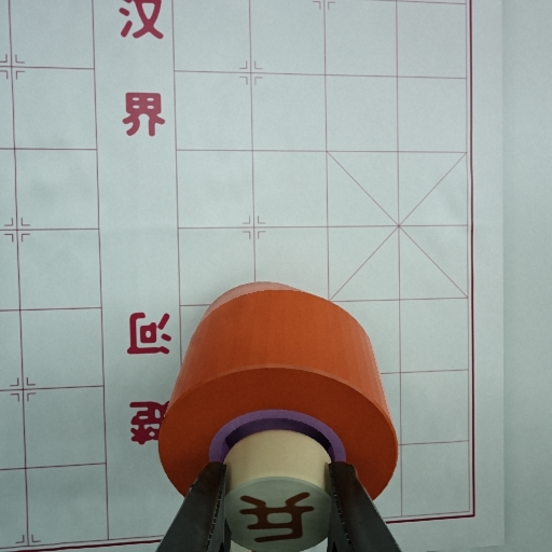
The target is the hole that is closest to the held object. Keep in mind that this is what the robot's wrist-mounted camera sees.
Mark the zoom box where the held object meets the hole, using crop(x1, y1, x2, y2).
crop(170, 302, 420, 552)
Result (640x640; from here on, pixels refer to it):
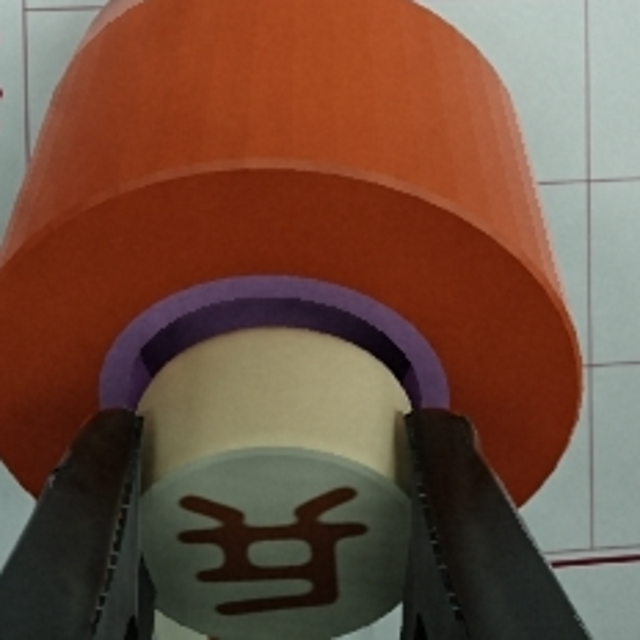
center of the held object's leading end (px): [274, 423]
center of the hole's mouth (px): [273, 404]
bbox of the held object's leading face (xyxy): [136, 320, 413, 515]
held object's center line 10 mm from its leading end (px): [274, 526]
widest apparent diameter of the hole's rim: 295 px
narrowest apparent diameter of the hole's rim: 202 px
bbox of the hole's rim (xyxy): [126, 296, 421, 500]
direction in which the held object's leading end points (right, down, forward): [0.00, -0.45, 0.89]
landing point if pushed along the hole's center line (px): [276, 386]
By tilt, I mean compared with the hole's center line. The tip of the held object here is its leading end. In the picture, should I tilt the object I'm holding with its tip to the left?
No
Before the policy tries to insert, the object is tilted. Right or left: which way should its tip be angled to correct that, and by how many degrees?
Right, 2 degrees
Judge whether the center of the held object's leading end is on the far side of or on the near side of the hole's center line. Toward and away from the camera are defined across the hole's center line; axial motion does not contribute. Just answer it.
near side
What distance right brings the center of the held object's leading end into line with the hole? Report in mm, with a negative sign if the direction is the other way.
-0.2
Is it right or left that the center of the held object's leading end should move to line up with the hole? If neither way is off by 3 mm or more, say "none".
none
